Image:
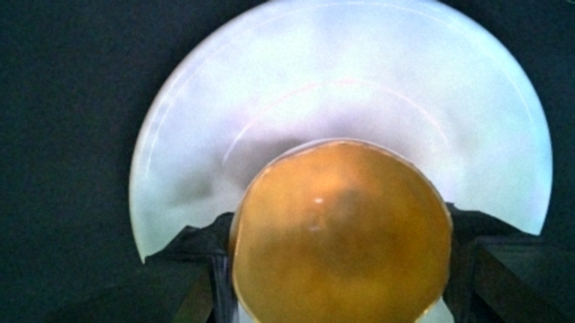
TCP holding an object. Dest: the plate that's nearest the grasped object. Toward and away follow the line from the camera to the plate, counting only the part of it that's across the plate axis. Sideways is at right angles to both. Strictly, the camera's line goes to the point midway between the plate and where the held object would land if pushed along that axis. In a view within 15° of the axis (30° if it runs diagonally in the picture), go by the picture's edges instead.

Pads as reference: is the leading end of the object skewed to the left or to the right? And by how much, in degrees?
left, 9°
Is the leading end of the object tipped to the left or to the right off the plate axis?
left
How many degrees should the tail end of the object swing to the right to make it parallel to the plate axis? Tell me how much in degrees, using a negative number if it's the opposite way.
-4
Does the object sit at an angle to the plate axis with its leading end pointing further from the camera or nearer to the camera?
further
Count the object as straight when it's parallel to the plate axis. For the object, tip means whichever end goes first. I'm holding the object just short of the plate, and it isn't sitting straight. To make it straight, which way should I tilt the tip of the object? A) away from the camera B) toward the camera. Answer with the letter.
B
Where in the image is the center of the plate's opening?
[344, 205]
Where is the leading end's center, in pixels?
[318, 212]
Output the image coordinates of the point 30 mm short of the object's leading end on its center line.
[344, 255]
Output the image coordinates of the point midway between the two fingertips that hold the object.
[335, 219]
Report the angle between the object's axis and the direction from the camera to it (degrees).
18°
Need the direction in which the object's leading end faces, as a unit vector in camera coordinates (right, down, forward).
[-0.12, -0.20, 0.97]
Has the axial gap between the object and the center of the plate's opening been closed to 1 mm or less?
yes
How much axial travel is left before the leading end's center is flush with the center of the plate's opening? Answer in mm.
0.3 mm
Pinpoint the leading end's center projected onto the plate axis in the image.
[345, 205]
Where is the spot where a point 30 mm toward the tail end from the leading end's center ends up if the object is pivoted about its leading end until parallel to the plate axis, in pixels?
[342, 282]
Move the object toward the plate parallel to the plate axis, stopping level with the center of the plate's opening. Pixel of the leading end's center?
[318, 211]
